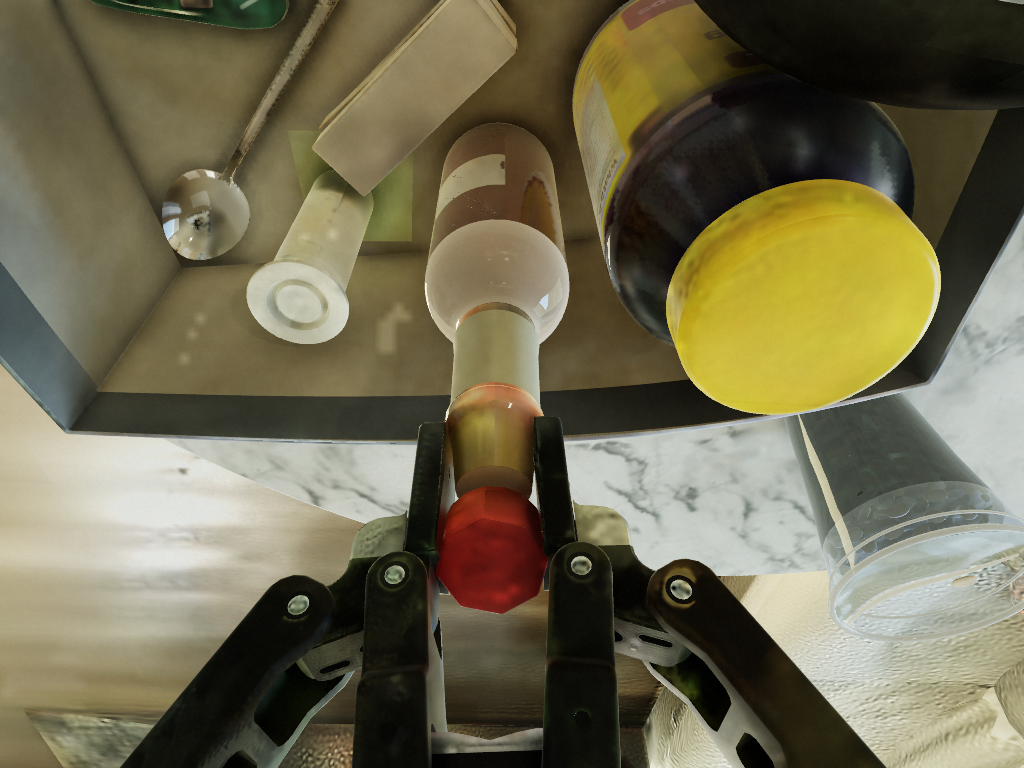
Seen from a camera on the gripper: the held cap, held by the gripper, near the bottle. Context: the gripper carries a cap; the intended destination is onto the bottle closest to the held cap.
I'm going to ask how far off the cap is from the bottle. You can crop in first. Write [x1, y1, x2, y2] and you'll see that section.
[400, 450, 610, 660]
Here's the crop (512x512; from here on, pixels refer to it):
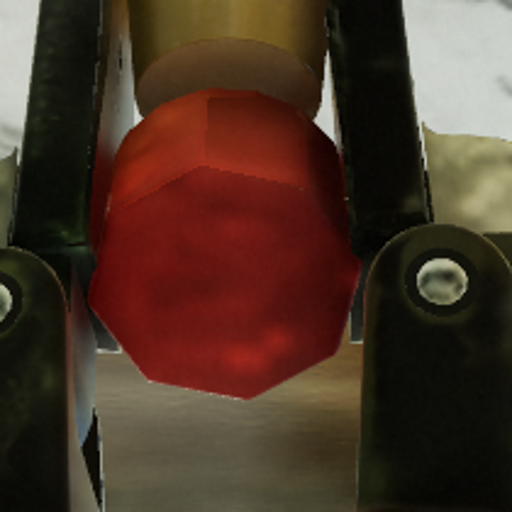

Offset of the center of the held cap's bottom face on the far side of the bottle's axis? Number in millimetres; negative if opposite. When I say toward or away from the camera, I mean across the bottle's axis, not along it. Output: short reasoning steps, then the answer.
Leading end at (228, 198), bottle at (228, 99)
Gap along the axis ≈ 6.6 mm
Pushed straight on, it lands at (229, 142)
Its miss has a component of 43.0 px to the far side
Scale that way ≈ 6.38 px/mm
Offset = 43.0 / 6.38 = 6.7 mm
So: 6.7

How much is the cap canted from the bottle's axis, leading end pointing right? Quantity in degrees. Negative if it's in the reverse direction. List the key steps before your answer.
Leading end at (228, 198)
10 mm back along its center line: (225, 256)
If it were straight, that would be at (226, 290)
The difference has a component of 1.4 px left
At about 11.01 px/mm, that's 1.4 / 11.01 = 0.1 mm
Its rear end leans asin(0.1 / 10) = 1° that way, so its leading end points right
So: 1

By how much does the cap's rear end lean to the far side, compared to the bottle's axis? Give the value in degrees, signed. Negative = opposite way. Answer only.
-24
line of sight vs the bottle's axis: 51°
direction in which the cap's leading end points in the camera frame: [-0.01, -0.30, 0.95]
